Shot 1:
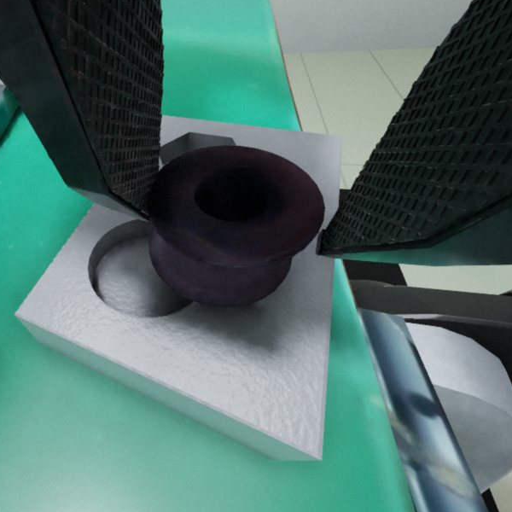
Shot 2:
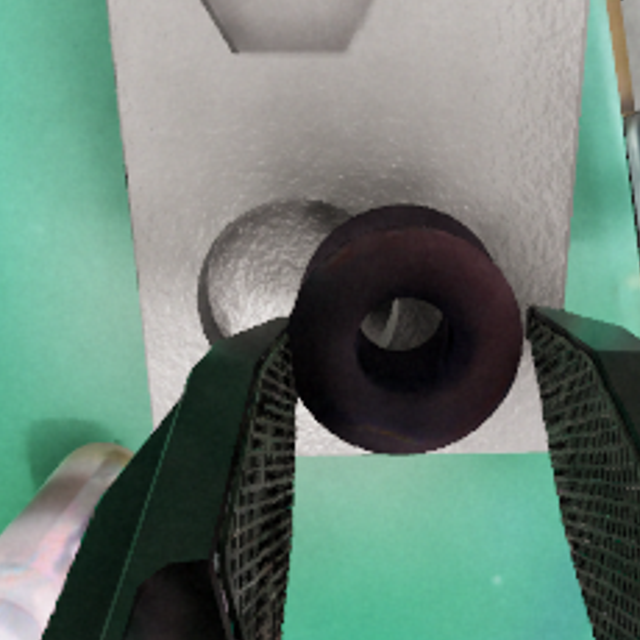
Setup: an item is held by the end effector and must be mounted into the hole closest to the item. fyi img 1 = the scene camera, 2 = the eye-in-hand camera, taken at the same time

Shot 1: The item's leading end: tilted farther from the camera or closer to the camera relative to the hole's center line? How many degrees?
1 deg farther
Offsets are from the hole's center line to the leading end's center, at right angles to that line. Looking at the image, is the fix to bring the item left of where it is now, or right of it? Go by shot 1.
The fix is to bring it left.
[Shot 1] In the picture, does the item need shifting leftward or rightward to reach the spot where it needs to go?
It needs shifting leftward.
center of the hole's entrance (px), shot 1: [146, 261]
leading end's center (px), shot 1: [215, 245]
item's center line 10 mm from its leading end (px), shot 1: [225, 217]
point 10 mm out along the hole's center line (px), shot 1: [147, 240]
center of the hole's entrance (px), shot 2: [298, 302]
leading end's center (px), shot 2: [399, 309]
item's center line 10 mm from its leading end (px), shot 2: [405, 331]
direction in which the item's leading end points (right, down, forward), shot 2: [-0.02, -0.32, 0.95]
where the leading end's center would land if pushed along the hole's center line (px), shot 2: [394, 288]
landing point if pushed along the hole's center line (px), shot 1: [206, 273]
